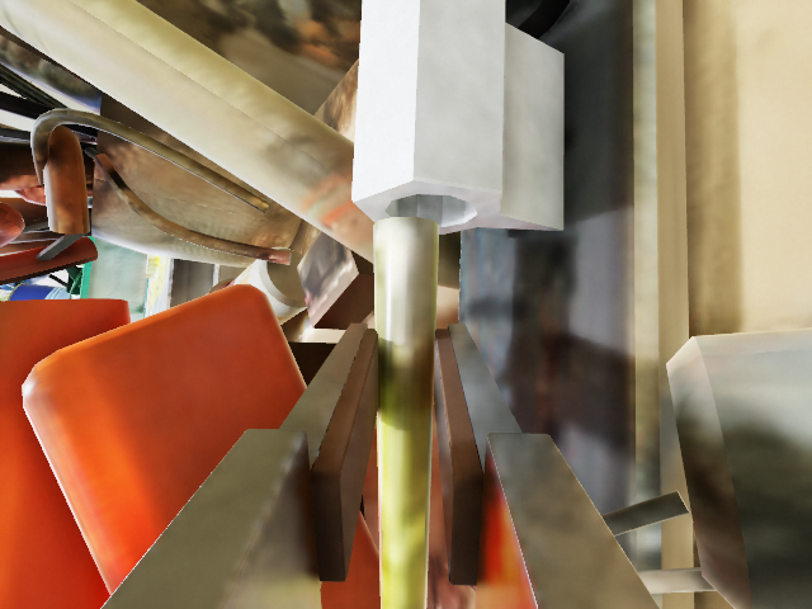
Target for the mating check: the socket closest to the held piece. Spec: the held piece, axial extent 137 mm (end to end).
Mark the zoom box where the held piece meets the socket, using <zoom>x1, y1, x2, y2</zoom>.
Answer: <zoom>200, 150, 620, 570</zoom>
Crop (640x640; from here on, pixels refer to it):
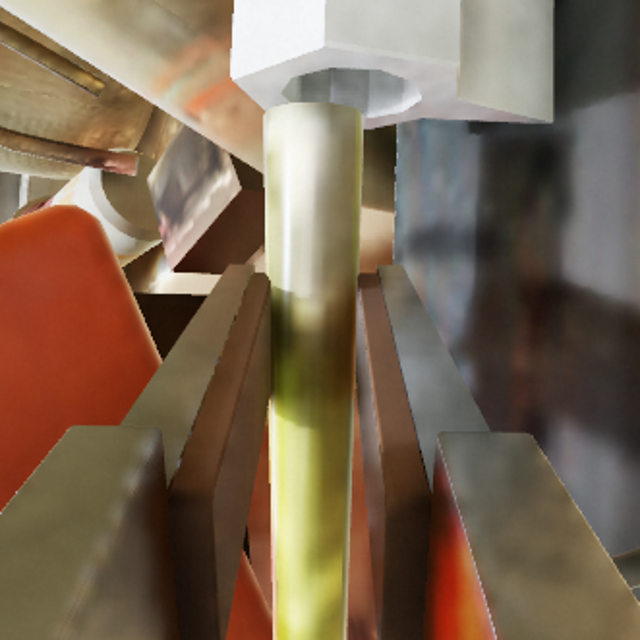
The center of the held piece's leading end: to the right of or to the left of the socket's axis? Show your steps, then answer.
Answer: Leading end at x=313, y=115, socket at x=351, y=96
Gap along the axis ≈ 2.2 mm
Pushed straight in, it lands at x=314, y=101
Its miss has a component of 36.7 px to the left
Scale that way ≈ 7.1 px/mm
Offset = 36.7 / 7.1 = 5.2 mm
Final answer: Left
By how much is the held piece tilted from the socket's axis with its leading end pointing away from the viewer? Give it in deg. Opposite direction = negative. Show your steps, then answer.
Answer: If it were straight, the held piece would be seen about 73° from end-on
It's seen about 77° from end-on
Its tail end leans 77 - 73 = 4° away from the viewer, so its leading end points toward the viewer
Final answer: -4
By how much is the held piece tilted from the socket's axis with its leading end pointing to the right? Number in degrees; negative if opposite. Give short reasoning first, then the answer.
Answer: Leading end at x=313, y=115
50 mm back along its center line: x=311, y=469
If it were straight, that would be at x=298, y=477
The difference has a component of 11.3 px to the right
At about 7.26 px/mm, that's 11.3 / 7.26 = 1.6 mm
Its tail end leans asin(1.6 / 50) = 2° that way, so its leading end points to the left
Final answer: -2
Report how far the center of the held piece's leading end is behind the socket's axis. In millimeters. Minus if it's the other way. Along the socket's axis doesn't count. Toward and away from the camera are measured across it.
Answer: 2.6
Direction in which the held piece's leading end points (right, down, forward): [0.01, -1.00, 0.03]
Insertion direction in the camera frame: [0.04, -0.99, 0.09]
